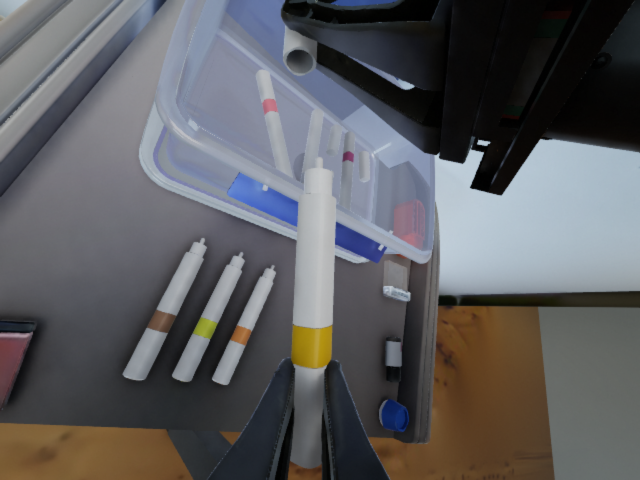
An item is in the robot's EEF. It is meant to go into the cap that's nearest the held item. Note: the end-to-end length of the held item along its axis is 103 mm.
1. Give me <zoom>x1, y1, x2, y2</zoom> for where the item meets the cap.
<zoom>160, 0, 490, 330</zoom>
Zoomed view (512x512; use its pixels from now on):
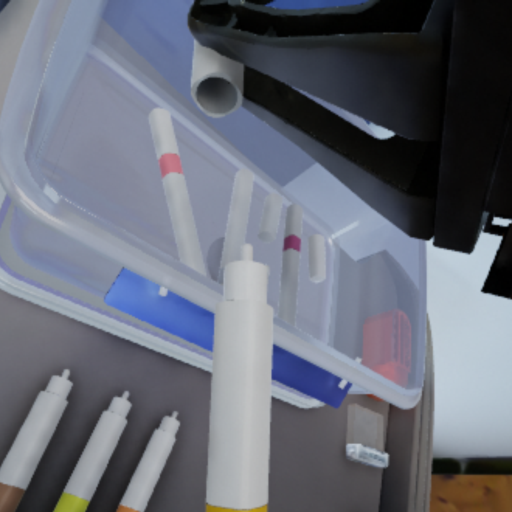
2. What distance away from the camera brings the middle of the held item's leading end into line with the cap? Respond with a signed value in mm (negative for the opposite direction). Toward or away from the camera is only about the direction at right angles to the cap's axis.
+1
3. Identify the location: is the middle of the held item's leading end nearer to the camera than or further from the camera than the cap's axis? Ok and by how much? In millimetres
Nearer, 1 mm
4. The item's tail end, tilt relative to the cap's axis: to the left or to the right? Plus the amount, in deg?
Right, 0.1°
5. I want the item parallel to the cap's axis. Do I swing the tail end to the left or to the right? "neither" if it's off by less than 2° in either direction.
neither
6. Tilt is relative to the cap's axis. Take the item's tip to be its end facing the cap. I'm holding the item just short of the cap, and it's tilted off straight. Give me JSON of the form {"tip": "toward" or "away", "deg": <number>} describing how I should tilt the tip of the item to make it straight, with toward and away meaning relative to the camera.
{"tip": "away", "deg": 7.1}
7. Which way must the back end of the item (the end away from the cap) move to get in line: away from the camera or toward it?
Toward it
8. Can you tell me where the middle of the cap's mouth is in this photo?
(216, 96)
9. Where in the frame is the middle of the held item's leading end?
(247, 243)
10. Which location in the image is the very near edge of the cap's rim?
(216, 76)
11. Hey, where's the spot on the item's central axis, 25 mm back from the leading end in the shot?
(243, 346)
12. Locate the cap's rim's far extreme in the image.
(216, 113)
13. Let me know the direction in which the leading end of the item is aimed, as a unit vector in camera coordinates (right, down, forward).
[0.04, -0.99, 0.12]
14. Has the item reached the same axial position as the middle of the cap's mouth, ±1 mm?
No
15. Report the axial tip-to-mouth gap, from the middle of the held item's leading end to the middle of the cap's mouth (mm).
44 mm
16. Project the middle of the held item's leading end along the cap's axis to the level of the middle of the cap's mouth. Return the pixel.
(252, 96)
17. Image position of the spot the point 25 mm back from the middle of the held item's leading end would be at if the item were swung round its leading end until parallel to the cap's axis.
(243, 343)
